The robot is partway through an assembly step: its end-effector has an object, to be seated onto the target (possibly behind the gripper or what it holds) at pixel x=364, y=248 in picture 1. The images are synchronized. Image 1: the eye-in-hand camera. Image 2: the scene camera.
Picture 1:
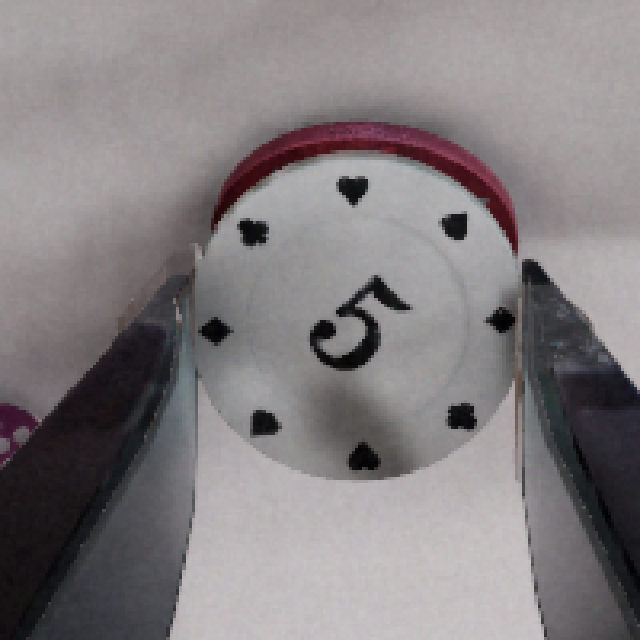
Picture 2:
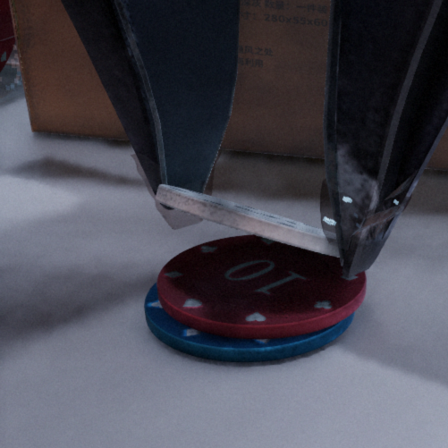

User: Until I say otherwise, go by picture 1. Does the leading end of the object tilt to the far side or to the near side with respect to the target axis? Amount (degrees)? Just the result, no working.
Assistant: 27 deg to the far side
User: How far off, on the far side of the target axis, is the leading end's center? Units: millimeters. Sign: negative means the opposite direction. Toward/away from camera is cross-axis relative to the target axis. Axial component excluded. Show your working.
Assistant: Picture 1: leading end at x=358, y=309, target at x=364, y=248
Picture 2: leading end at x=262, y=230, target at x=264, y=274
Let g be the gap along the axis, d the offset away from picture 1's camera, and s the offset to the right in picture 1
s ≈ -0.2 mm
In picture 1 it looks 6.8 mm out along the axis: 0.79 g + 0.61 d = 6.8
In picture 2 it looks 8.1 mm out along the axis: 0.9 g - 0.33 d - 0.3 s = 8.1
Solving: g = 8.8 mm, d = -0.3 mm
Answer: -0.3
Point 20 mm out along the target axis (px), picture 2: x=259, y=174
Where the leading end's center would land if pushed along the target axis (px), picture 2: x=264, y=273
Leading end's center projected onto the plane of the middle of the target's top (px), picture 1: x=363, y=246
